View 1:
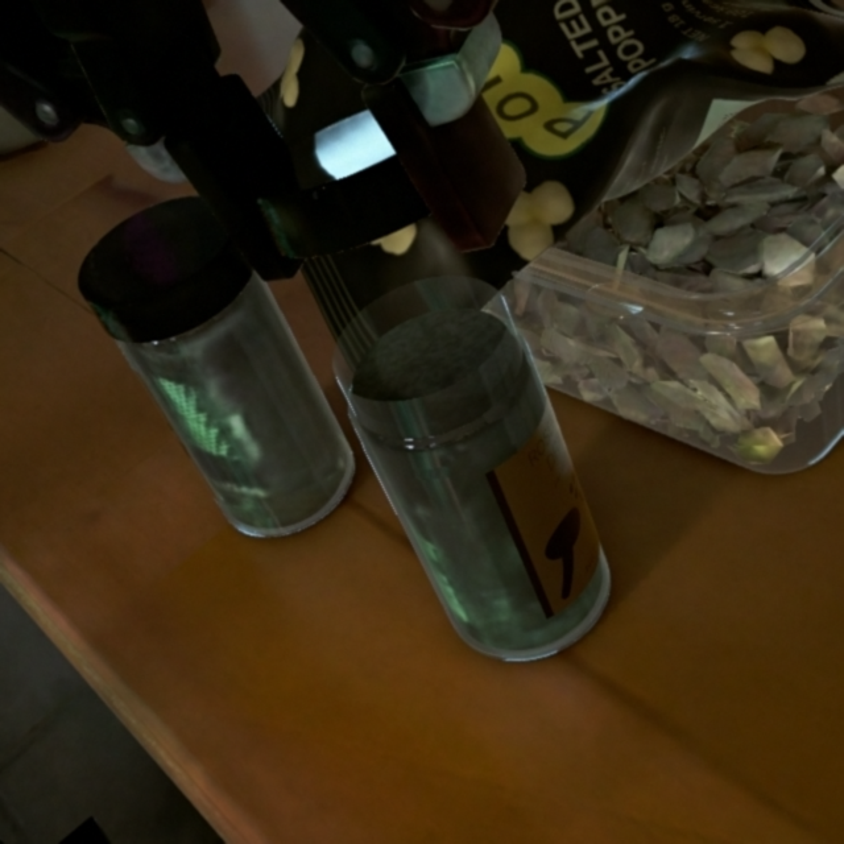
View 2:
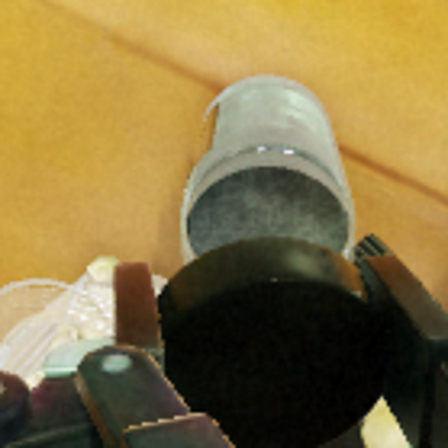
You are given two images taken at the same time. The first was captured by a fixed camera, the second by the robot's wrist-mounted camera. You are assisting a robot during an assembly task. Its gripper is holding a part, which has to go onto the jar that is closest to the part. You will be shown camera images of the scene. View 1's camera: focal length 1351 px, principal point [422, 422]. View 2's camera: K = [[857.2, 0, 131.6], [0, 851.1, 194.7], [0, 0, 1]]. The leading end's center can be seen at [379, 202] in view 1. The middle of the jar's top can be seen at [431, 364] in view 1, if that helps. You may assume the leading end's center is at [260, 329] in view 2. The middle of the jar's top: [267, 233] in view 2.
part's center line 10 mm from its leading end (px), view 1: [359, 156]
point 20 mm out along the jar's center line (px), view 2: [267, 268]
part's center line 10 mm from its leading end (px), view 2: [269, 365]
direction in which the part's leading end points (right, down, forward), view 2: [-0.03, -0.52, 0.85]
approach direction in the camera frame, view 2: [0.14, -0.35, 0.93]
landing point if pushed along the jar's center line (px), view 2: [261, 246]
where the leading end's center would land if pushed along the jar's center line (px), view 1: [442, 353]
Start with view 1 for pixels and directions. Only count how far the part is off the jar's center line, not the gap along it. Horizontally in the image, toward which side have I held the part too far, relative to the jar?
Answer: The right.
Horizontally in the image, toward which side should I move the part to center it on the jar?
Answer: The left.
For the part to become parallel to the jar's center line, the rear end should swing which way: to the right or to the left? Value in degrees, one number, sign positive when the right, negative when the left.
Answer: 1
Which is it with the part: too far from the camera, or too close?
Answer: Too far from the camera, 1.9 mm.
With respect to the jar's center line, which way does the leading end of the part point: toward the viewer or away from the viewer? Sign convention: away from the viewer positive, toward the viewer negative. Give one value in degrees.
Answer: -15
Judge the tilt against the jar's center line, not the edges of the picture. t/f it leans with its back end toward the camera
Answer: false
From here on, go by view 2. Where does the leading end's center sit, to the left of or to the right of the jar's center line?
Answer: left
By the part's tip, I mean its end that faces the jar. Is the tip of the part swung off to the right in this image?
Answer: No.
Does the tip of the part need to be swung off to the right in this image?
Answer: Yes.
